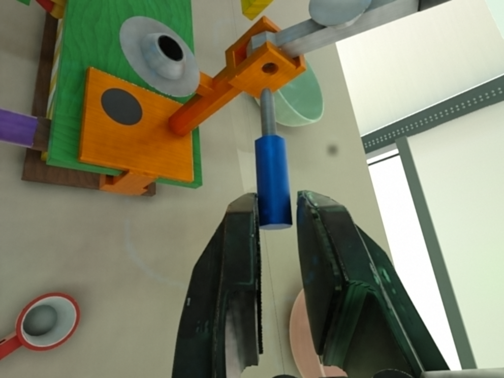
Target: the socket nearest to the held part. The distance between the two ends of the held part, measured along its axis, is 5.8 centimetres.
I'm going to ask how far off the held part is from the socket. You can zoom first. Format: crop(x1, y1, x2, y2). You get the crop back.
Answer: crop(190, 20, 320, 150)
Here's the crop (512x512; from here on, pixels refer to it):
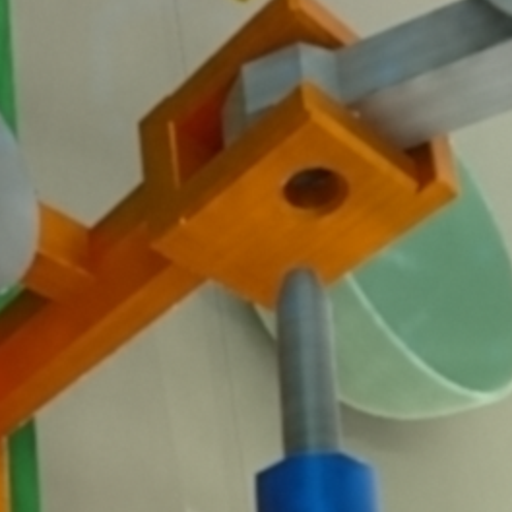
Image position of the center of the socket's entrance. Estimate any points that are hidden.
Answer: (312, 193)
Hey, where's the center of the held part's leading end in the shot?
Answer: (300, 275)
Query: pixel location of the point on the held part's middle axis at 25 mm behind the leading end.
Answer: (314, 486)
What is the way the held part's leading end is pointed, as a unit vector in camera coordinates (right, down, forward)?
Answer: [-0.04, -0.95, 0.31]
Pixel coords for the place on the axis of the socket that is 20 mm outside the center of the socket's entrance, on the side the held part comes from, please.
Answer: (334, 348)
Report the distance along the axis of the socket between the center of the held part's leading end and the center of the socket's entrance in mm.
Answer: 11.6 mm
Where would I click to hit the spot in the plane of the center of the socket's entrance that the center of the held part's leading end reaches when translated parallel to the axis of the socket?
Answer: (288, 187)
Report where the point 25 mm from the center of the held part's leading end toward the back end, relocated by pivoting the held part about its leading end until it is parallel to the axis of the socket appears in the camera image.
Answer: (328, 486)
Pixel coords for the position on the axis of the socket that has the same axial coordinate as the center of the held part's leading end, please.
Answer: (324, 281)
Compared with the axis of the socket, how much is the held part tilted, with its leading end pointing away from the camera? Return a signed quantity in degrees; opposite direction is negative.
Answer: +1
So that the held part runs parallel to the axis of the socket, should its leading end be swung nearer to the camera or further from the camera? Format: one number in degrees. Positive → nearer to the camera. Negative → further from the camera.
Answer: +1
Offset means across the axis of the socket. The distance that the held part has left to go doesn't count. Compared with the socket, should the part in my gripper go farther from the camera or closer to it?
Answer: It should go farther from the camera.
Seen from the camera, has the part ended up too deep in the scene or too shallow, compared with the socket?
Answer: Too shallow
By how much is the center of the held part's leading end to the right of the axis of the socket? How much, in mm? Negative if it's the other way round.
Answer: -2.5
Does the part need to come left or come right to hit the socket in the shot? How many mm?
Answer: Right, 2.5 mm
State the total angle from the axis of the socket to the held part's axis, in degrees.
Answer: 3°
